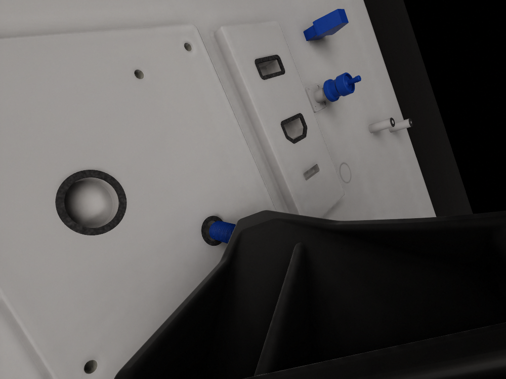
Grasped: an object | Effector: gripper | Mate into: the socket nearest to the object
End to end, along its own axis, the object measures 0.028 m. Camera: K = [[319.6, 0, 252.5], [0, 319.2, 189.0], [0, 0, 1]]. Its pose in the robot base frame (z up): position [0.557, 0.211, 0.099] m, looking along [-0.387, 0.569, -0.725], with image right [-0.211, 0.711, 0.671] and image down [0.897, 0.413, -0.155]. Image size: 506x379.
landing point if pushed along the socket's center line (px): (213, 230)
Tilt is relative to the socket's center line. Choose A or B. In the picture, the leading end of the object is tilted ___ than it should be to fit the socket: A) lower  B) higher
B
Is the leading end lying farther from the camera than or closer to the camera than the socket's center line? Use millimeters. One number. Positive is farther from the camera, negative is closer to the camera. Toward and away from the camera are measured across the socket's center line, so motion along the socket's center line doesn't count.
-0.1
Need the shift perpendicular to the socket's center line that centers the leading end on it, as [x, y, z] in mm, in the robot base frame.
[0.1, 0.1, 0.0]
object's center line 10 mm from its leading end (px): (231, 233)
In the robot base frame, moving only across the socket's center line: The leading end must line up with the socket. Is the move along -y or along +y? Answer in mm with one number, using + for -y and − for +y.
-0.1
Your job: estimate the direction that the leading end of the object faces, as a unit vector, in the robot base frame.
[-0.21, -0.03, -0.98]
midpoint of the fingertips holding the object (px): (261, 229)
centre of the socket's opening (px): (214, 230)
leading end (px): (217, 230)
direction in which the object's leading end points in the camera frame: [-0.64, -0.05, 0.77]
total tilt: 12°
